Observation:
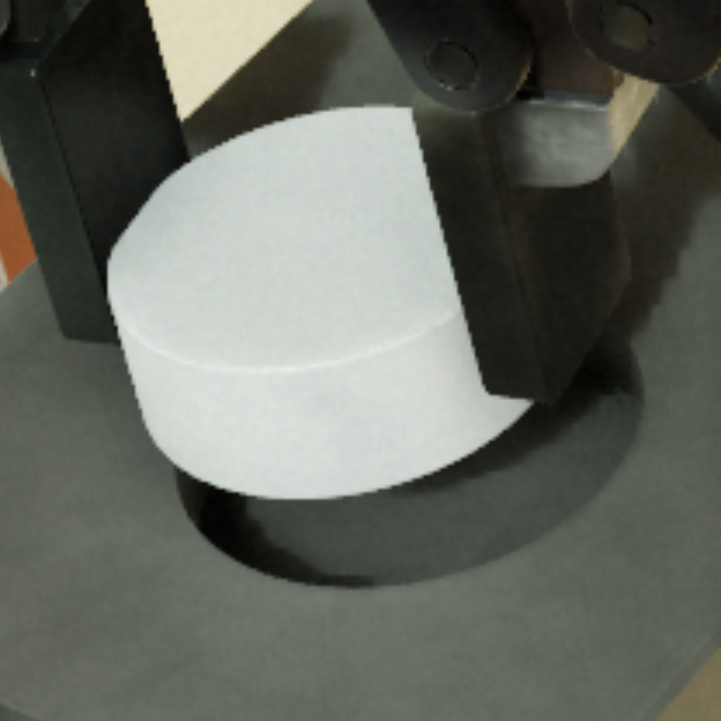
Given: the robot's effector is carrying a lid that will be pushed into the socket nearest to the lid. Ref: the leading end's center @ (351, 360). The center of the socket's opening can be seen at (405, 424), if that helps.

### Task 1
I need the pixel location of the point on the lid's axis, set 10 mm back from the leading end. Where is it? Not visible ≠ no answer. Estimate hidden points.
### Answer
(330, 284)
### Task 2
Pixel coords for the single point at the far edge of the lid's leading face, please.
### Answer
(319, 242)
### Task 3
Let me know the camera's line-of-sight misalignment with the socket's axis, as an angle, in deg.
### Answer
51°
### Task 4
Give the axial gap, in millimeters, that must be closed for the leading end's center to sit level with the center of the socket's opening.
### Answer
2 mm
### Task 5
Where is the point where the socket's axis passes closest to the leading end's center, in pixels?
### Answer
(402, 412)
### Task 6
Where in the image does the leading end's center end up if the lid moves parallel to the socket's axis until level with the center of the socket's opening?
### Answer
(354, 372)
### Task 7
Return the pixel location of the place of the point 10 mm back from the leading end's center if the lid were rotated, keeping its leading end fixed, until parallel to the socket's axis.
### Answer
(330, 286)
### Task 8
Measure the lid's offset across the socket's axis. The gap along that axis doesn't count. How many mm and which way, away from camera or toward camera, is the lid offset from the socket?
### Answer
10 mm away from the camera.
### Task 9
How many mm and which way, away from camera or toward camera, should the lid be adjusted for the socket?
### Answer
10 mm toward the camera.
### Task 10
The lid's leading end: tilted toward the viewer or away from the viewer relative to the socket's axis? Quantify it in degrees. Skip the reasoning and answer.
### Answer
Toward, 2°
